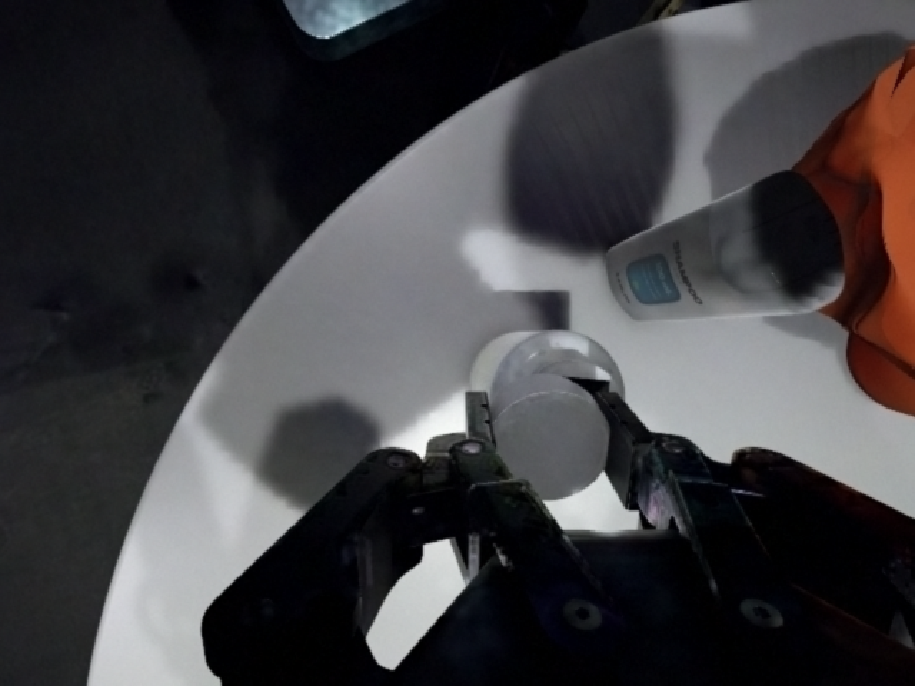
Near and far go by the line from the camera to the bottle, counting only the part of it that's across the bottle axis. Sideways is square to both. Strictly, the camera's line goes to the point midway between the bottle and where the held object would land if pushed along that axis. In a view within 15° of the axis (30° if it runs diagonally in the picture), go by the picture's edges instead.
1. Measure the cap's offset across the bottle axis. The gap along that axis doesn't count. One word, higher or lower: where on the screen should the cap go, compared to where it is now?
higher

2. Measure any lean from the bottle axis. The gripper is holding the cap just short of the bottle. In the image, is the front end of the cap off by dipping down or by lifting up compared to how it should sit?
up

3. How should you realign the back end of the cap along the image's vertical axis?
Tilt it up

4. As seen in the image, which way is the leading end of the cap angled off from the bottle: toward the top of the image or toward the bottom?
top

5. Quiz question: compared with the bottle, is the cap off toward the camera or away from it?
Toward it

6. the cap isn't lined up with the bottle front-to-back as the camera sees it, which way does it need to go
back, away from the camera
